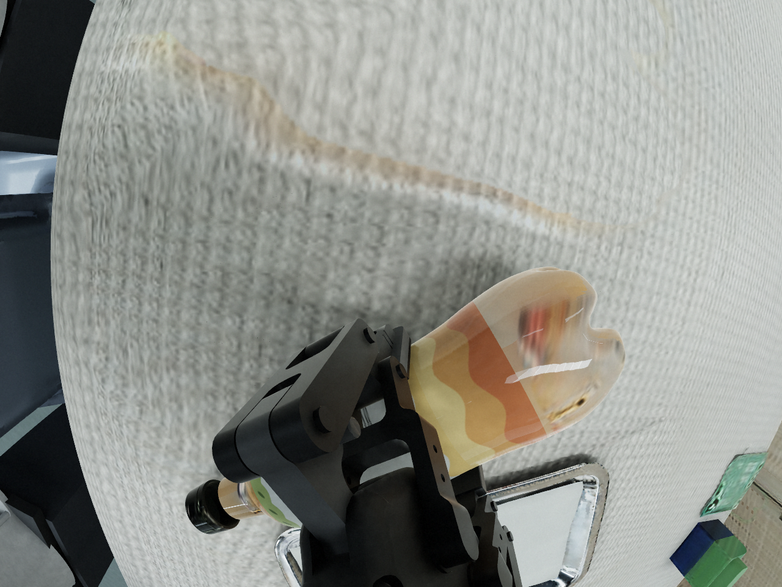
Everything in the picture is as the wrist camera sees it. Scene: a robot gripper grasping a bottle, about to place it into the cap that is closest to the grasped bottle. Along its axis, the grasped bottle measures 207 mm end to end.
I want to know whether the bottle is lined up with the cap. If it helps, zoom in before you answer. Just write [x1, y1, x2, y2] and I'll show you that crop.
[180, 430, 290, 540]
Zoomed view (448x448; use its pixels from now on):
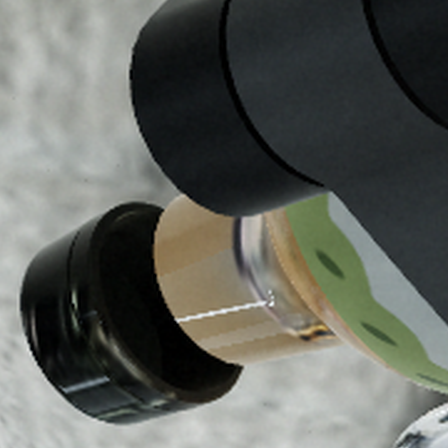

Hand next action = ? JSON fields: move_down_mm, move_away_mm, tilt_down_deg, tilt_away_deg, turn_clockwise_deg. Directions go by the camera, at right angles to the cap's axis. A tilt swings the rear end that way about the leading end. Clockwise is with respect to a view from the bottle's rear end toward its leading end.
{"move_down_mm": 0.1, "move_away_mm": 1.9, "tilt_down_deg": -2, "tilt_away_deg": 6, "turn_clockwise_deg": 0}
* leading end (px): [224, 277]
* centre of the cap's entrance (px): [172, 300]
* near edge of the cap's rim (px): [113, 325]
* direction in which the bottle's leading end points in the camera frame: [-0.85, 0.51, 0.15]
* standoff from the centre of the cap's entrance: 12.6 mm
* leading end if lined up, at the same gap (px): [232, 274]
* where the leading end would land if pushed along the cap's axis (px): [164, 303]
